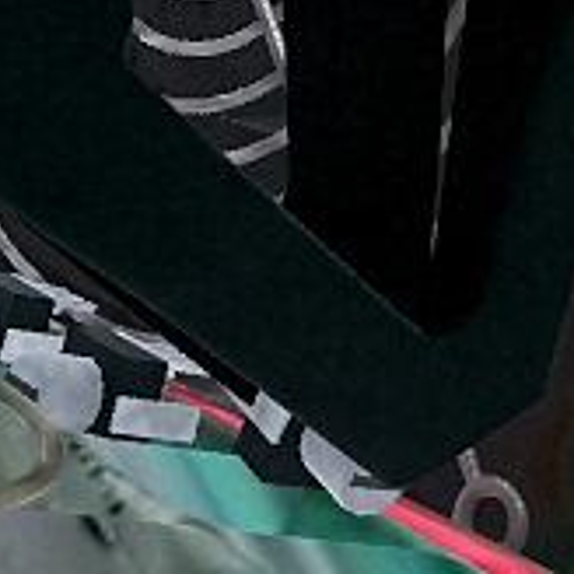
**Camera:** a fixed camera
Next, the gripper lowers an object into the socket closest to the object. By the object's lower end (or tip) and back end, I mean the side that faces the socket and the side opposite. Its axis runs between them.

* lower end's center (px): [294, 470]
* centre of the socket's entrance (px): [256, 495]
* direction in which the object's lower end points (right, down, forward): [-0.37, 0.91, 0.20]
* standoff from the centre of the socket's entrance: 0.22 cm
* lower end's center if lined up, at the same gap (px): [263, 467]

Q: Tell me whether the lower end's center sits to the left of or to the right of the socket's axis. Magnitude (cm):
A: right, 0.24 cm

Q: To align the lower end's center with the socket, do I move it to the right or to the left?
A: left

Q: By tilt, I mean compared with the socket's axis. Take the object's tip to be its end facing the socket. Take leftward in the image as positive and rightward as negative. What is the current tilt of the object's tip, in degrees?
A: 9°

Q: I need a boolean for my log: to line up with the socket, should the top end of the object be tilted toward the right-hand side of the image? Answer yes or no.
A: no

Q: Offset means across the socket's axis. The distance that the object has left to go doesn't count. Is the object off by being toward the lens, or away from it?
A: Away from the lens, 2.5 mm.

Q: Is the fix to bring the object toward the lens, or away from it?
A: Toward the lens, 2.5 mm.

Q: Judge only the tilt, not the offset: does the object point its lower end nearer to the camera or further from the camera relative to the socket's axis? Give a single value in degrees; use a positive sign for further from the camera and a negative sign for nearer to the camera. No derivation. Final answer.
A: +12

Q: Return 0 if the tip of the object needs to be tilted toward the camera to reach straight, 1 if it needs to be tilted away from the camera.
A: 0
